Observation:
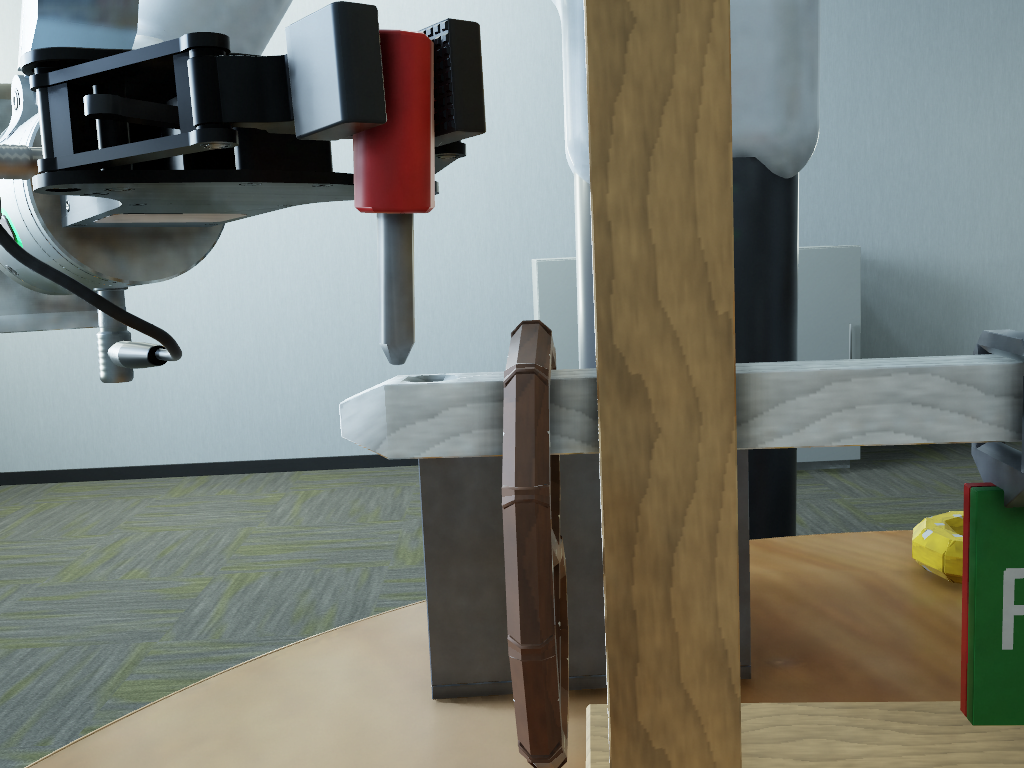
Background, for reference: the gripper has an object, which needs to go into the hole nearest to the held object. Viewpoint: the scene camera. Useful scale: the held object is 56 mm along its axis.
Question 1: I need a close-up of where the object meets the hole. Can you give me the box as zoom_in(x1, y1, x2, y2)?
zoom_in(290, 140, 540, 390)
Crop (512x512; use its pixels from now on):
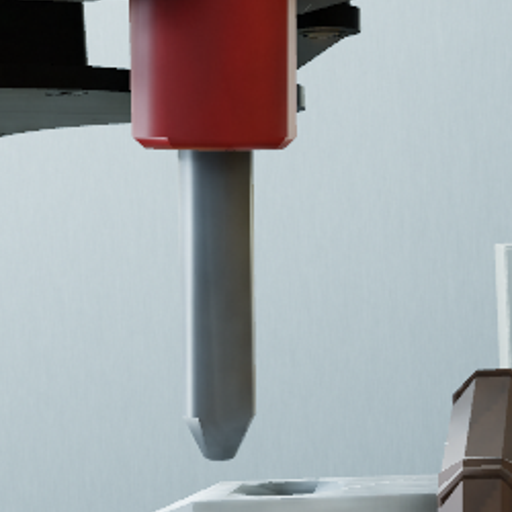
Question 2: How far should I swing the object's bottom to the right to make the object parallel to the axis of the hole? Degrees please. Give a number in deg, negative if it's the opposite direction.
3
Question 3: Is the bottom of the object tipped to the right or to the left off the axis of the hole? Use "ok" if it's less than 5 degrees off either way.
ok
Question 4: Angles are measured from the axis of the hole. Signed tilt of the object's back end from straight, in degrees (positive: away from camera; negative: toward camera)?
-4°
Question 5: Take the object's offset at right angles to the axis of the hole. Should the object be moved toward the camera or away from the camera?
toward the camera
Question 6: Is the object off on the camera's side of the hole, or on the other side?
the other side
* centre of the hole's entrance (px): [288, 488]
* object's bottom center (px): [220, 459]
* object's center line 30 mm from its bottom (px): [214, 107]
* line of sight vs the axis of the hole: 83 degrees
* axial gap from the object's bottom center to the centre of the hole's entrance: 2.5 mm
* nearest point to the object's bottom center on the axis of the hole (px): [286, 459]
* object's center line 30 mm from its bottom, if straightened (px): [198, 108]
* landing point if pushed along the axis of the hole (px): [221, 488]
